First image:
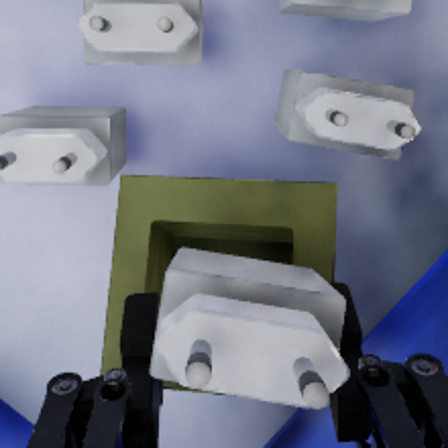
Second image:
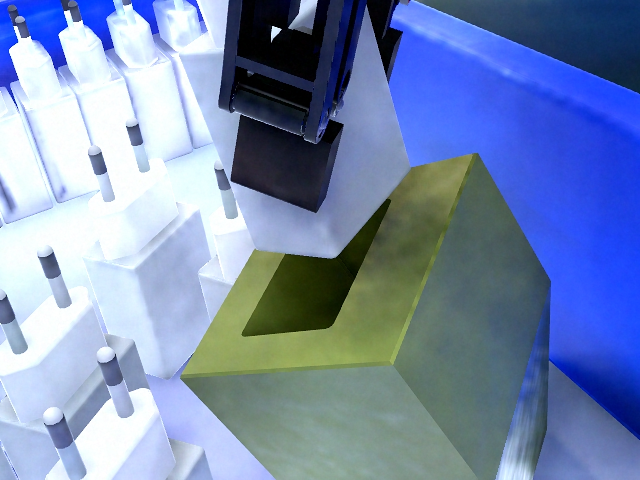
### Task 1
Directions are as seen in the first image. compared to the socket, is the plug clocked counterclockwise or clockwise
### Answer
clockwise

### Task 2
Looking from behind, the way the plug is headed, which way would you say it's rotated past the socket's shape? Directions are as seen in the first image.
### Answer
Clockwise.

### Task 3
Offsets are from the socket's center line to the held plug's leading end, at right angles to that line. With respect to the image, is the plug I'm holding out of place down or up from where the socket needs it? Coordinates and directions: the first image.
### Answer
down

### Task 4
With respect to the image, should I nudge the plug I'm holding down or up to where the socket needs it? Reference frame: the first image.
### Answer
up

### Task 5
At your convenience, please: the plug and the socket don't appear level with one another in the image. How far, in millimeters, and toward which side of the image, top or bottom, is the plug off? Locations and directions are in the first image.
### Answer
Toward the bottom, 8.5 mm

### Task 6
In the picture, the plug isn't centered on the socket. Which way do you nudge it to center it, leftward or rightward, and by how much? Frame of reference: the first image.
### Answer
Leftward, 7.3 mm

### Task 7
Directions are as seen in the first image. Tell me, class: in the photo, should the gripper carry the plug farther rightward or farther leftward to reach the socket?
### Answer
It should carry it farther leftward.

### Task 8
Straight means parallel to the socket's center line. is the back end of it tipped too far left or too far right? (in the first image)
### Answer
right

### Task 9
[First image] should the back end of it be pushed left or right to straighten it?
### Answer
left

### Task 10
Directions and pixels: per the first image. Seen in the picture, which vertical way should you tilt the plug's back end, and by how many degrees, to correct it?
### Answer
Up, 12.4°

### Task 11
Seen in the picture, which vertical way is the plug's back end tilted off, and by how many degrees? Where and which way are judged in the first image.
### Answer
Down, 12.4°

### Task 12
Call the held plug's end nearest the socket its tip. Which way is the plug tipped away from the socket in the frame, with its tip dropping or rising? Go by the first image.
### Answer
rising
